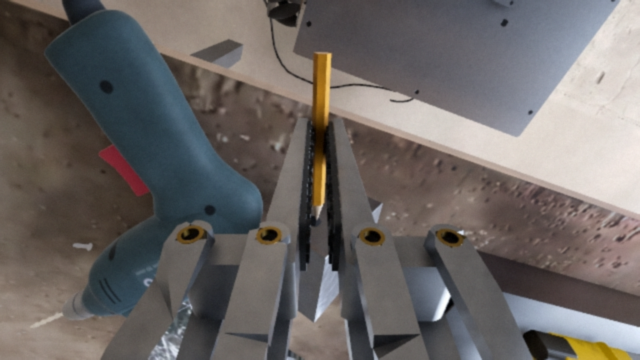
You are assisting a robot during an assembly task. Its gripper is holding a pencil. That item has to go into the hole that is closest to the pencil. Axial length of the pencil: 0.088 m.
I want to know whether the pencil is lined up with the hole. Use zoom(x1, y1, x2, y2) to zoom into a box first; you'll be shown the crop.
zoom(270, 160, 370, 260)
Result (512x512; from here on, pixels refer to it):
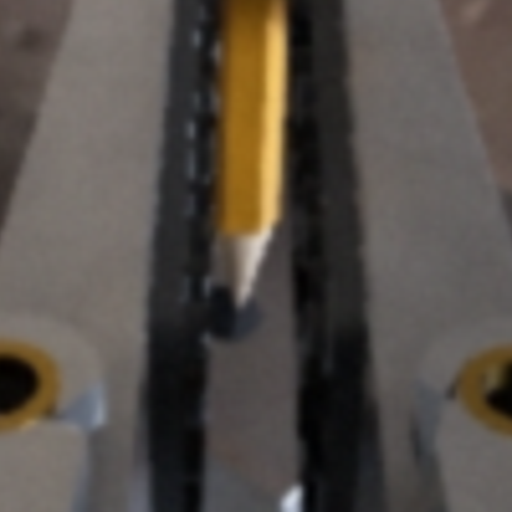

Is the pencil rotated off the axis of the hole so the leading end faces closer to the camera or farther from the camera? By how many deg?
1.3 deg closer

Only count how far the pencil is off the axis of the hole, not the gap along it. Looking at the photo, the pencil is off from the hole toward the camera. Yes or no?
Yes

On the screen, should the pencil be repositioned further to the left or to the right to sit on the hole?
It should be repositioned further to the left.

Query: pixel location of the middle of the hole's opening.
[214, 311]

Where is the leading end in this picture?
[238, 307]

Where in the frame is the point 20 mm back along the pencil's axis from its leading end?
[244, 153]

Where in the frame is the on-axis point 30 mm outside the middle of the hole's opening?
[246, 83]

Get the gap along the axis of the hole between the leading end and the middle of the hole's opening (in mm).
2.8

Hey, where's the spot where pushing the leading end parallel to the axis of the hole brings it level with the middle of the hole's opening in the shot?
[236, 327]

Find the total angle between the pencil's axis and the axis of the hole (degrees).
5.3
